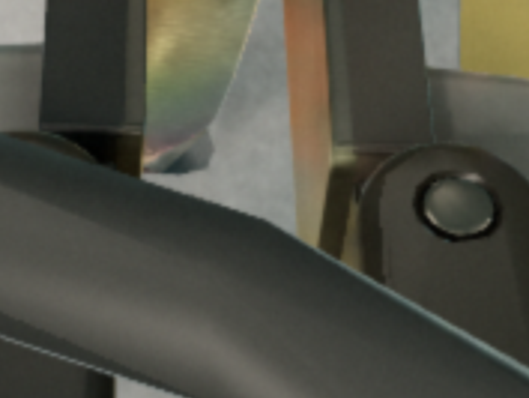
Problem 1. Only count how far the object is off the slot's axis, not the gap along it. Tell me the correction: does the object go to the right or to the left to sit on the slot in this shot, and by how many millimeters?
To the right, 0.9 millimeters

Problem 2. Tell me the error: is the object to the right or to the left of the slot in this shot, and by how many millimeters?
To the left, 0.9 millimeters

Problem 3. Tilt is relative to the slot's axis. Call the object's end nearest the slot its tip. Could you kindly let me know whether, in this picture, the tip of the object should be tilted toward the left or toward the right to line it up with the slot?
The tip should be tilted toward the left.

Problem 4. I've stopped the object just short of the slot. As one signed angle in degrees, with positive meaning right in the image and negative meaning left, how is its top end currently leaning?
-9°

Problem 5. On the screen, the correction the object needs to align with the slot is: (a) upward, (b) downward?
(a) upward

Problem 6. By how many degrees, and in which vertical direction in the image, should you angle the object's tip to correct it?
2° up

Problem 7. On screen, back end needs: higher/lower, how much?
Lower, 2°
